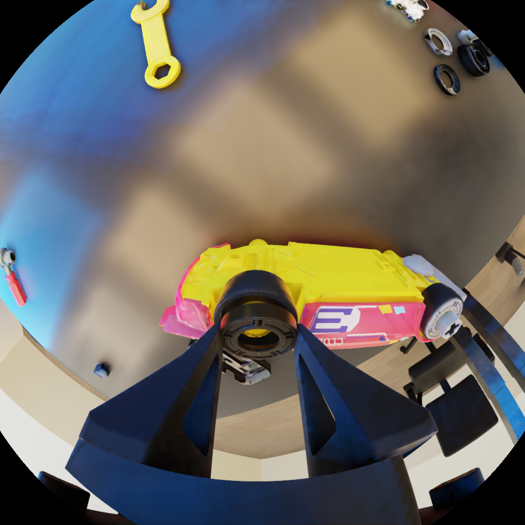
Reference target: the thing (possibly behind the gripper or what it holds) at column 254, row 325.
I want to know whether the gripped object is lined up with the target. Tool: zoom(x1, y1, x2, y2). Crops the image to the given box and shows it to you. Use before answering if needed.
zoom(190, 280, 310, 400)
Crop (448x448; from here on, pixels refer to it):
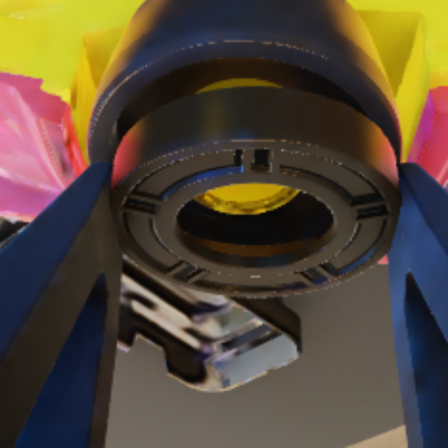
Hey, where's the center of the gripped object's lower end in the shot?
(255, 178)
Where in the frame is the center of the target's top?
(240, 170)
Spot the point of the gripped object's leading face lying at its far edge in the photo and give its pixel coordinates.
(251, 249)
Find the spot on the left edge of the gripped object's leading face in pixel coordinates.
(114, 173)
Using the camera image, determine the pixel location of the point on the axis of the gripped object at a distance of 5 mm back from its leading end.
(255, 208)
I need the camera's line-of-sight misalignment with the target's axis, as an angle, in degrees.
44°
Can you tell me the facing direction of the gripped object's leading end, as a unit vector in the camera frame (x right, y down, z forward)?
[-0.01, -0.60, 0.80]
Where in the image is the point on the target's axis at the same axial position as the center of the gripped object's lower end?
(239, 202)
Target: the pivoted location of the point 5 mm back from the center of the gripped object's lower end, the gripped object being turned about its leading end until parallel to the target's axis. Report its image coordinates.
(254, 204)
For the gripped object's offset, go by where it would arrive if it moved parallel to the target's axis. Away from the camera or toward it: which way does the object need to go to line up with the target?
away
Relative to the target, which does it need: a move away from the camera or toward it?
away
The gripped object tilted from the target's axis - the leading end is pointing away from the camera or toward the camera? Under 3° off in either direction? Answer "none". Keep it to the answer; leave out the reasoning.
toward
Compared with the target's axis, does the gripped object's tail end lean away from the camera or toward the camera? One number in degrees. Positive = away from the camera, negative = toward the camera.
10
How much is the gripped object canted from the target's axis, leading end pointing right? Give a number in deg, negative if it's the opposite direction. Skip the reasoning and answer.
-1
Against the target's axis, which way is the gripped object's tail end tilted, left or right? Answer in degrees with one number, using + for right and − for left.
1
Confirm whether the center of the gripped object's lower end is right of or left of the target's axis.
right
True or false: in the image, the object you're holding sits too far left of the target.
False
